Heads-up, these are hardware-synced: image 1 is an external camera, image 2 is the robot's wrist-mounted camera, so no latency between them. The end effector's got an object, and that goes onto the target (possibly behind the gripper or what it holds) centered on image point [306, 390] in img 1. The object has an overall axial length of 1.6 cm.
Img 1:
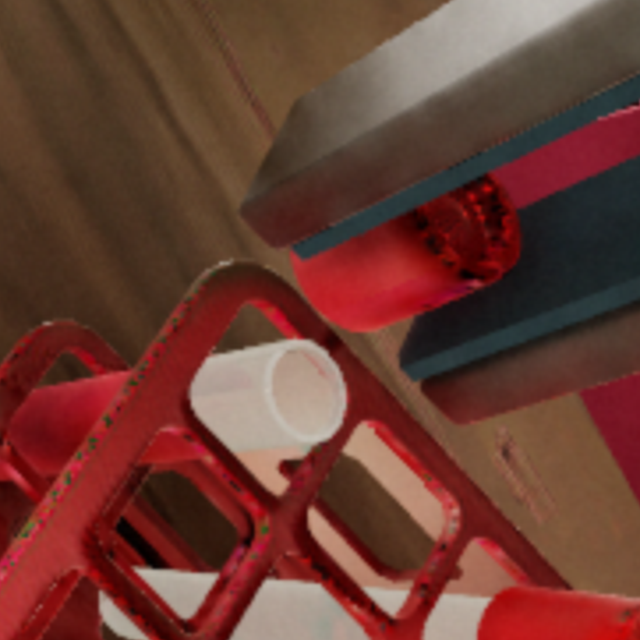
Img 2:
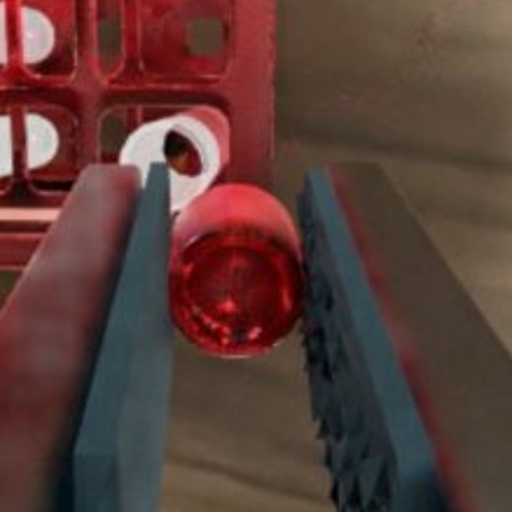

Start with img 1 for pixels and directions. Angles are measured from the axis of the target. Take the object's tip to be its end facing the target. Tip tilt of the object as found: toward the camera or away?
As found, the tip is tilted 4.1° toward the camera.
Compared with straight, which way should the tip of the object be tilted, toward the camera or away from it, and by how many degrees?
Away from the camera, 4.1°
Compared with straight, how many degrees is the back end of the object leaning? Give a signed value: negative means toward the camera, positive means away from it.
+4.1°
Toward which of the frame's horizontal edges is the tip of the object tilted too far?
Toward the bottom edge
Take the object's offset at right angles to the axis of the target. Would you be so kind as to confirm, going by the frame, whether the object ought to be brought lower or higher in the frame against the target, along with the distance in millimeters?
Lower, 12.0 mm
